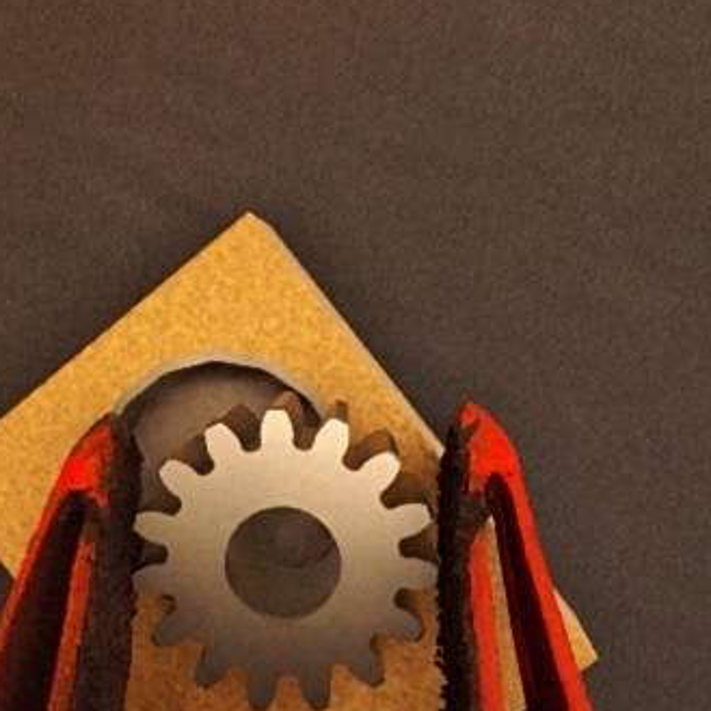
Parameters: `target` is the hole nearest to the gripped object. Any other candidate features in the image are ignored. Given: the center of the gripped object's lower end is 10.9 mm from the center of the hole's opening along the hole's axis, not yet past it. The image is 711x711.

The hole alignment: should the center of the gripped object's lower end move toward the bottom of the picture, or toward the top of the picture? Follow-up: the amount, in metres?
Up, 0.0037 m
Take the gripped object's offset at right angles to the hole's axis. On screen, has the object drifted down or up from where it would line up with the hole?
Down
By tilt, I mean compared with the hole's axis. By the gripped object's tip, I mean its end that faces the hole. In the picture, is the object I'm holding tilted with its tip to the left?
Yes
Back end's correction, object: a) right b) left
b
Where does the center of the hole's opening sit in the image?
(220, 484)
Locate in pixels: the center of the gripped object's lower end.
(294, 521)
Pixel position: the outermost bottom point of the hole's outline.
(221, 605)
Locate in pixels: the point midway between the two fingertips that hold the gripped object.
(288, 457)
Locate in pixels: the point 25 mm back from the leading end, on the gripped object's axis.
(282, 563)
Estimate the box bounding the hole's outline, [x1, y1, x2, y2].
[102, 361, 343, 603]
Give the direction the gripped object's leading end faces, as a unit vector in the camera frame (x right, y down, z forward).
[0.06, -0.09, 0.99]
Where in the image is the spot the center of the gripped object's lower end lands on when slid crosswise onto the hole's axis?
(206, 496)
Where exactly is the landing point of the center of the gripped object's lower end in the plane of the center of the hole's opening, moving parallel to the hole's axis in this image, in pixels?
(303, 507)
